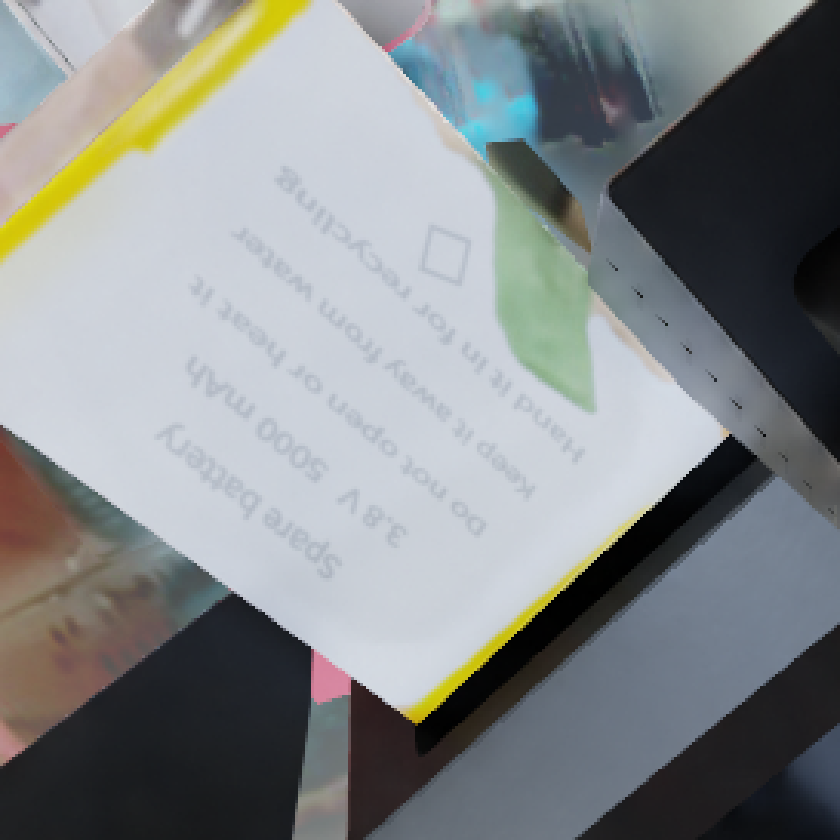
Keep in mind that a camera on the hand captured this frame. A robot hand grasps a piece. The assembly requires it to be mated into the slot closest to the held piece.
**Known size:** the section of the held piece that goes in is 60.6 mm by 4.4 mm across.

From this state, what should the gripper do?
It's lined up and straight, so slide it straight in.
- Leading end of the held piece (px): (574, 574)
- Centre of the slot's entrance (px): (584, 586)
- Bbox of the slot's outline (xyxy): [413, 421, 767, 761]
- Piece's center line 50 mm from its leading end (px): (312, 342)
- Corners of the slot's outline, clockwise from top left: (413, 714), (741, 421), (767, 449), (417, 761)
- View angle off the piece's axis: 55.7°
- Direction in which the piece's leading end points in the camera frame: [0.64, 0.69, 0.35]
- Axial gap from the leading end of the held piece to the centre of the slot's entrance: 3 mm
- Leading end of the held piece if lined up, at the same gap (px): (571, 574)
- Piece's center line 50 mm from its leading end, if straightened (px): (316, 338)
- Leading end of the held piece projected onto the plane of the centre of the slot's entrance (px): (587, 586)
